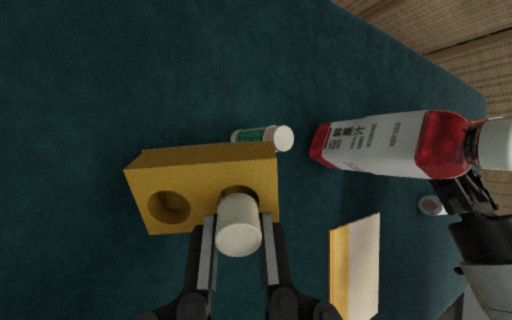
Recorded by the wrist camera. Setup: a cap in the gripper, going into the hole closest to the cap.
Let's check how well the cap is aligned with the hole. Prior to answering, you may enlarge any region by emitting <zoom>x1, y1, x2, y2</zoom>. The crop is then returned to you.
<zoom>160, 150, 270, 260</zoom>
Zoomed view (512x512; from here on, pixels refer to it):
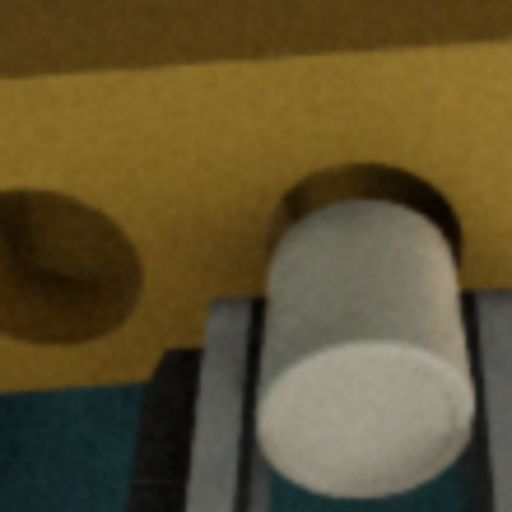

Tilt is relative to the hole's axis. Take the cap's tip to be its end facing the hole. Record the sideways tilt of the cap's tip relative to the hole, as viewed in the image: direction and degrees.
Left, 4°

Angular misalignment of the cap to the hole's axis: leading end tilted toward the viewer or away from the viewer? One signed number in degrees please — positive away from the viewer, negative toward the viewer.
-1
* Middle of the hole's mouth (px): (364, 246)
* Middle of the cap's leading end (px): (362, 273)
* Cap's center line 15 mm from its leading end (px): (364, 355)
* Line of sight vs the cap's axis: 41°
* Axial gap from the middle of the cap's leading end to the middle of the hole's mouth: 6 mm
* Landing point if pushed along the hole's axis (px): (364, 245)
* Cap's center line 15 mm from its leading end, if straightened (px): (355, 353)
